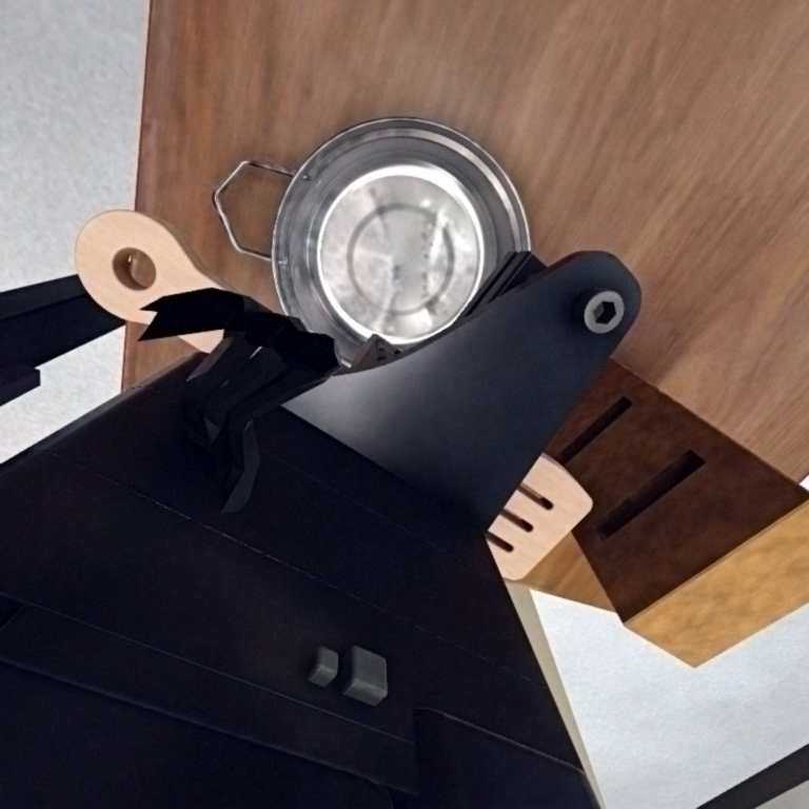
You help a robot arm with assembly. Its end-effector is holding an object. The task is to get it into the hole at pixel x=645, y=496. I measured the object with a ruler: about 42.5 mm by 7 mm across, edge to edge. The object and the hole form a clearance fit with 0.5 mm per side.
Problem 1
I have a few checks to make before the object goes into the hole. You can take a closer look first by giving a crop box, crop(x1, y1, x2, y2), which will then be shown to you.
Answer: crop(439, 390, 809, 760)
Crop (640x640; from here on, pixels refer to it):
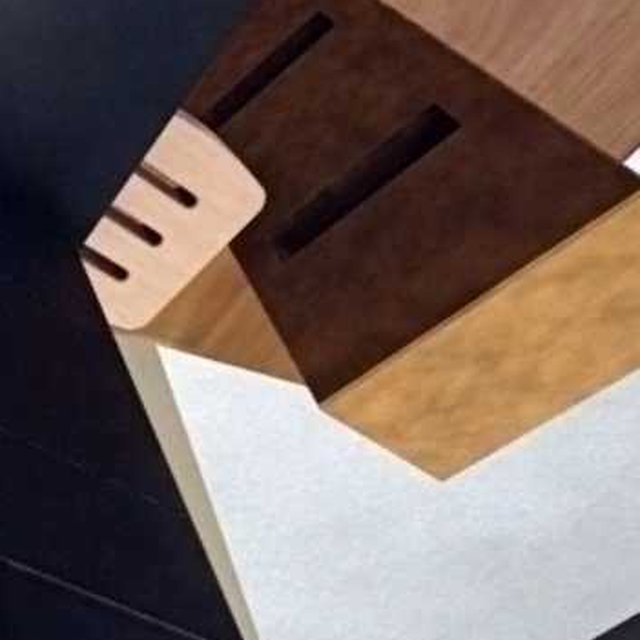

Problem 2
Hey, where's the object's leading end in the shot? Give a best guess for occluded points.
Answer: [195, 258]

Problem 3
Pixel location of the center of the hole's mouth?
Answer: [356, 185]

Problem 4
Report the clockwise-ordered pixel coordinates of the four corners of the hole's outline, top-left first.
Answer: [265, 236], [433, 102], [462, 125], [283, 263]

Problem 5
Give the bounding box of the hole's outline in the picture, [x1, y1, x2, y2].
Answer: [265, 102, 462, 263]

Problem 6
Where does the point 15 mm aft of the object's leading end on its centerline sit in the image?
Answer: [140, 221]

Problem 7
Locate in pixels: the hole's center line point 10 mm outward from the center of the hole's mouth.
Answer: [326, 161]

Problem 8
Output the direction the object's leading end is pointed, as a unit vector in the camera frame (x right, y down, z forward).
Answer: [0.79, 0.55, 0.27]

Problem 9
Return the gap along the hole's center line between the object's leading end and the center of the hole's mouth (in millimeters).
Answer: 24.3 mm

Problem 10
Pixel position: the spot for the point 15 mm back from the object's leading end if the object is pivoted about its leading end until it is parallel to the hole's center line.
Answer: [141, 223]

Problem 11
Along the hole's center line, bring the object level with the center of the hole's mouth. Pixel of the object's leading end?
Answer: [276, 310]

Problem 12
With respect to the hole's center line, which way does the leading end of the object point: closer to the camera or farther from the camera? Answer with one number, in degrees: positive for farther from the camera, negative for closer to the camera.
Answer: -2

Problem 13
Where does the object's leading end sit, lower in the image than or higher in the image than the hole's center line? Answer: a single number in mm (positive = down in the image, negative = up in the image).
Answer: +30.3

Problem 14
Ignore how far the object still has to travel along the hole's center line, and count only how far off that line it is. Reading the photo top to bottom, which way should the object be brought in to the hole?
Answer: Toward the top

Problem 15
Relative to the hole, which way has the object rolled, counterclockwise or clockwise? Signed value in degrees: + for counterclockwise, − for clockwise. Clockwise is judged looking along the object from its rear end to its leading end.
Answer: +7
